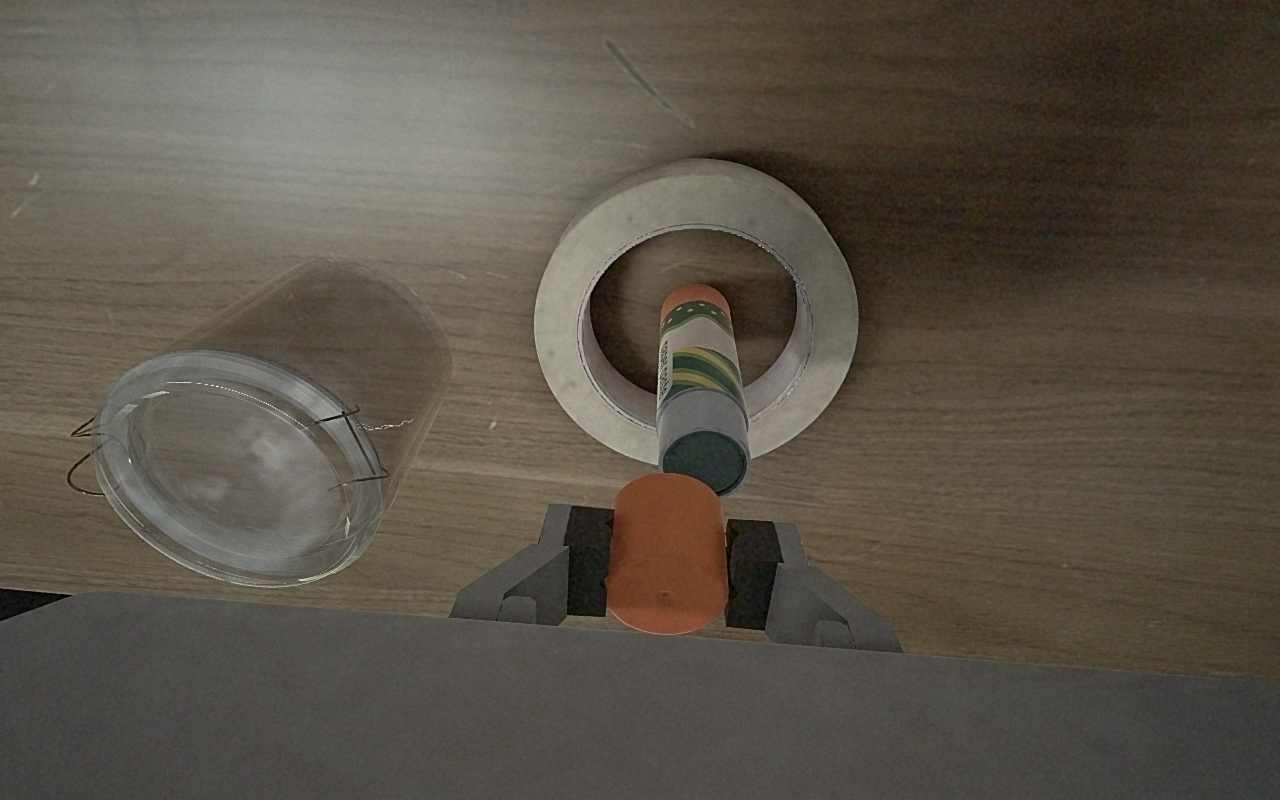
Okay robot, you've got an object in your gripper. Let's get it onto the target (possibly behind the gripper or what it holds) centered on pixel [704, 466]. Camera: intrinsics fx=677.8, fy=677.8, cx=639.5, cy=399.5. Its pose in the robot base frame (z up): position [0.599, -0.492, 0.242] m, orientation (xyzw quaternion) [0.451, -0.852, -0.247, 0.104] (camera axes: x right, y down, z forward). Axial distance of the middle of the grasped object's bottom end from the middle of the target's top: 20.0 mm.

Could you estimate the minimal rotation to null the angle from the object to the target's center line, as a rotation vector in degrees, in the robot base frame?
[3, 4, 0]

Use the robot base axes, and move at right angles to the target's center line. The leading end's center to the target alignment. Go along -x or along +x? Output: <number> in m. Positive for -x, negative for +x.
0.0057

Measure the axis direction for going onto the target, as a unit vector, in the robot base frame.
[0.00, 0.00, -1.00]

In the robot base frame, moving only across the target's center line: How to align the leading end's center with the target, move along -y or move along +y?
-y

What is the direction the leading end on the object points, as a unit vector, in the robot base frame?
[0.06, -0.05, -1.00]

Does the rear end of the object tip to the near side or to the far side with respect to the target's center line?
far side

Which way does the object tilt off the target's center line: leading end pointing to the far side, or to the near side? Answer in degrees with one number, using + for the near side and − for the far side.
4.6

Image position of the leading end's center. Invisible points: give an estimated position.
(667, 514)

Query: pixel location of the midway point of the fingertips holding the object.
(668, 534)

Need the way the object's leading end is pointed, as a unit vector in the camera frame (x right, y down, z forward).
[0.05, -0.58, 0.81]

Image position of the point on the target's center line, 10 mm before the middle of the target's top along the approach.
(706, 490)

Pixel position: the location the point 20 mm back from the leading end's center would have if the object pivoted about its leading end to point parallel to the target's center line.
(665, 576)

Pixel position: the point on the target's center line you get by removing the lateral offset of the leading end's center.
(707, 516)

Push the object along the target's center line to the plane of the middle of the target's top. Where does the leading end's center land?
(667, 464)
